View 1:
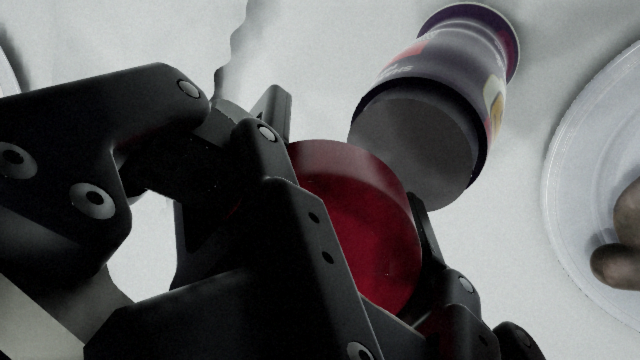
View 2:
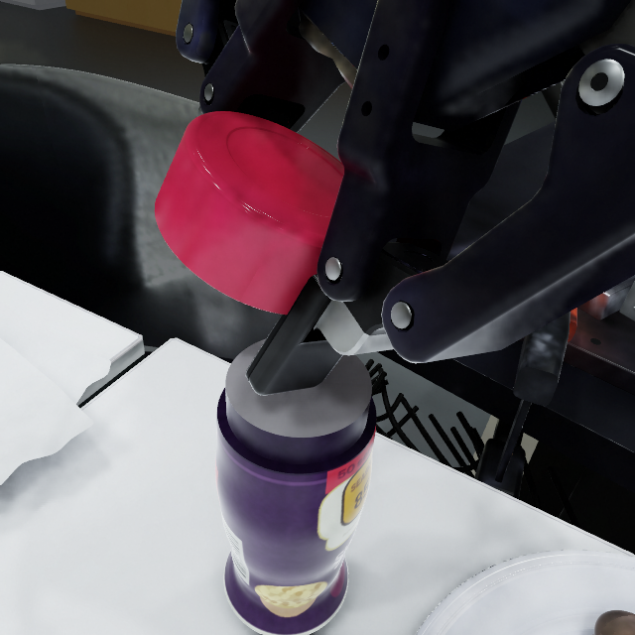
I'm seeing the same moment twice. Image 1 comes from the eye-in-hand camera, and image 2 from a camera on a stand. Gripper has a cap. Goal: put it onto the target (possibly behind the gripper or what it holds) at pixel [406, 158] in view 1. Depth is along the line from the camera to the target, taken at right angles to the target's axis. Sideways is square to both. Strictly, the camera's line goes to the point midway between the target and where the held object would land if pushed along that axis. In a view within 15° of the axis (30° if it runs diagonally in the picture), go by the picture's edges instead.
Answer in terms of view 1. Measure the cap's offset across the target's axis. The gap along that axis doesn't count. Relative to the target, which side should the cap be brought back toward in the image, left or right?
Right
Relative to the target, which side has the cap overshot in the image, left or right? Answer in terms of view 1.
Left
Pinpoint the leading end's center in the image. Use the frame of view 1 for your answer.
(317, 224)
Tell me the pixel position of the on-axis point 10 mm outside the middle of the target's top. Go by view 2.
(301, 354)
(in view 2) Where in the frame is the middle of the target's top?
(299, 380)
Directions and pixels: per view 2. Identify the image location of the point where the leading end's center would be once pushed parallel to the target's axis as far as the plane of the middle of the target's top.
(255, 370)
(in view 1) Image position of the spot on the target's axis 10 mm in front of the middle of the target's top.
(398, 173)
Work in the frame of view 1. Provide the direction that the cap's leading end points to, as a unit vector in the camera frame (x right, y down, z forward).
[-0.02, -0.46, 0.89]
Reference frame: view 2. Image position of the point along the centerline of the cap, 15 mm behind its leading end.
(282, 192)
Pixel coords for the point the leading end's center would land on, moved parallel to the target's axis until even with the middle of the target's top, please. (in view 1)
(367, 152)
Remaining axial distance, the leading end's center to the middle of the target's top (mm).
43 mm
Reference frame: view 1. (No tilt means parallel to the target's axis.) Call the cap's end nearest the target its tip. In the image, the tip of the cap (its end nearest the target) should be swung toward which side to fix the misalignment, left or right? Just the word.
right
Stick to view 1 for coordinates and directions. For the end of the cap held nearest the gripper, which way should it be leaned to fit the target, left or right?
left
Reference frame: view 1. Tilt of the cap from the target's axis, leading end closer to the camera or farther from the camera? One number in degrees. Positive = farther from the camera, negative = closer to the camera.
15
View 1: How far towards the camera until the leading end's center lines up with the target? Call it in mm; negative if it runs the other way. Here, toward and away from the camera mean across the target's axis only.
6
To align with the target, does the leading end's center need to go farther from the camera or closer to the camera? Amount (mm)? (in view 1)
6 mm closer
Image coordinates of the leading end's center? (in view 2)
(255, 241)
